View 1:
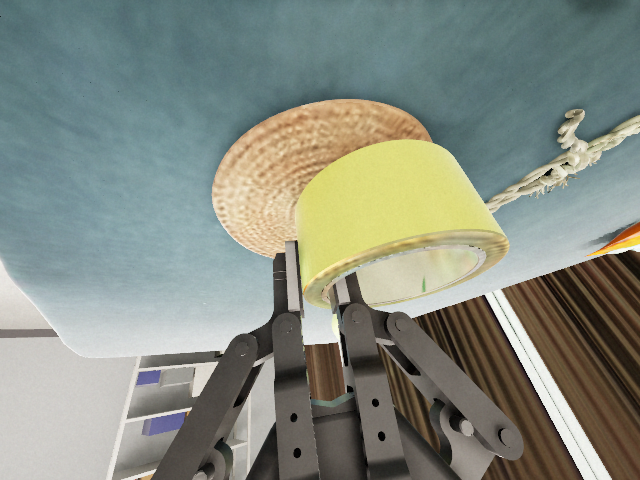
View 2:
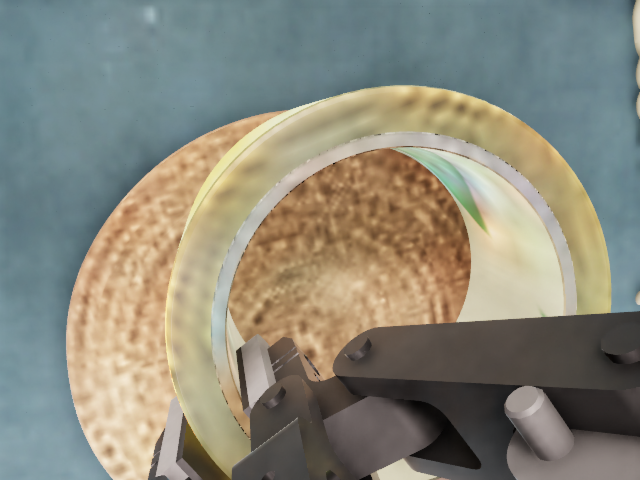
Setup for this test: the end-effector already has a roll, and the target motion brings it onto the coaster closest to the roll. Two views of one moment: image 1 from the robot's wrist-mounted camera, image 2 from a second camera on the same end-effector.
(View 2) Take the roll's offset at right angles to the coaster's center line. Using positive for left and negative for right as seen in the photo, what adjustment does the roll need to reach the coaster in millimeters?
+8.3 mm
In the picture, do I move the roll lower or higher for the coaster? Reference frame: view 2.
Move it lower in the picture.
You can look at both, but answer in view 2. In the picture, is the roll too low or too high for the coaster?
It's too high in the picture.
